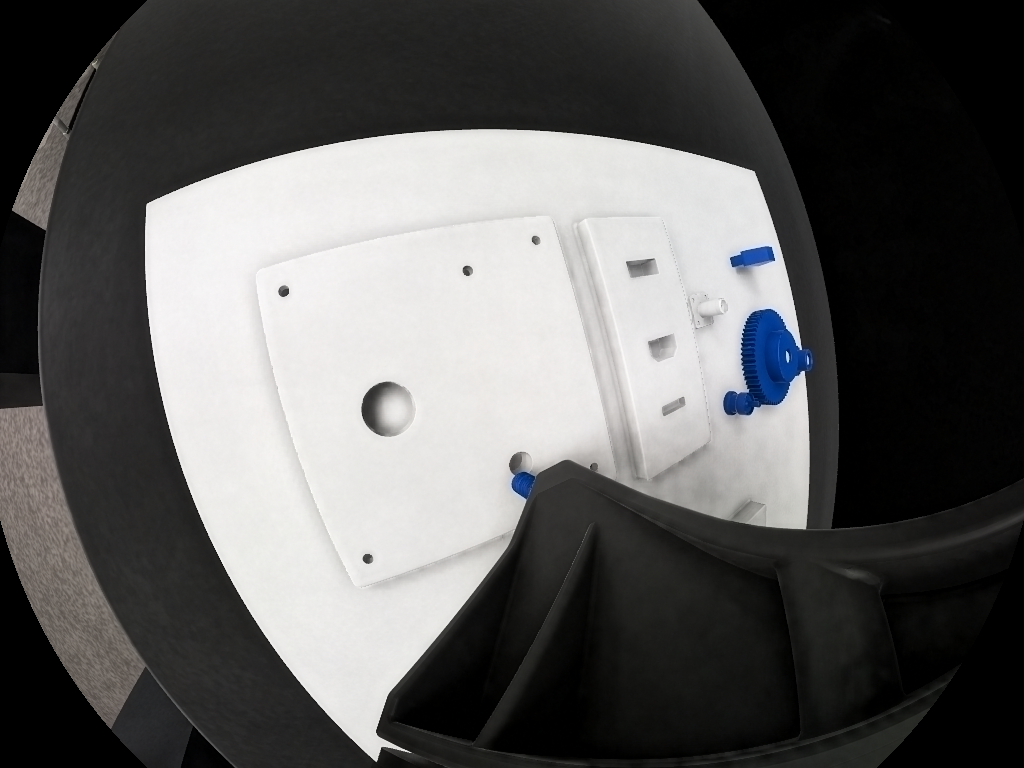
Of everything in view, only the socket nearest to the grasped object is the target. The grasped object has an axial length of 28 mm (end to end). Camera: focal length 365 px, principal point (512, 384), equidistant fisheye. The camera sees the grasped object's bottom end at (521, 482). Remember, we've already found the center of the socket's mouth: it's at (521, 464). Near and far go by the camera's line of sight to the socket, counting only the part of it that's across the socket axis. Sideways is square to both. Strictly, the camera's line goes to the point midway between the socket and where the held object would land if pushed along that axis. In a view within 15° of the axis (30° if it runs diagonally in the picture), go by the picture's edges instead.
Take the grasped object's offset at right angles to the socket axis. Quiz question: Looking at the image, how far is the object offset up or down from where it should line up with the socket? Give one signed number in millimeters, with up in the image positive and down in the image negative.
-6 mm

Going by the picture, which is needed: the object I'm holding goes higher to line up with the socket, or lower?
higher

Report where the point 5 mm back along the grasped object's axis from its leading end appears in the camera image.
(528, 486)

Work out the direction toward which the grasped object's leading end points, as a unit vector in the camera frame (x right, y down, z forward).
[-0.39, -0.01, 0.92]

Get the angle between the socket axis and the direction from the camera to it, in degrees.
27 degrees

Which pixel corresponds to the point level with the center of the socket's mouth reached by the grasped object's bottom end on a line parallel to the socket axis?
(518, 480)

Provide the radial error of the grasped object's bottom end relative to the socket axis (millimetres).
6 mm
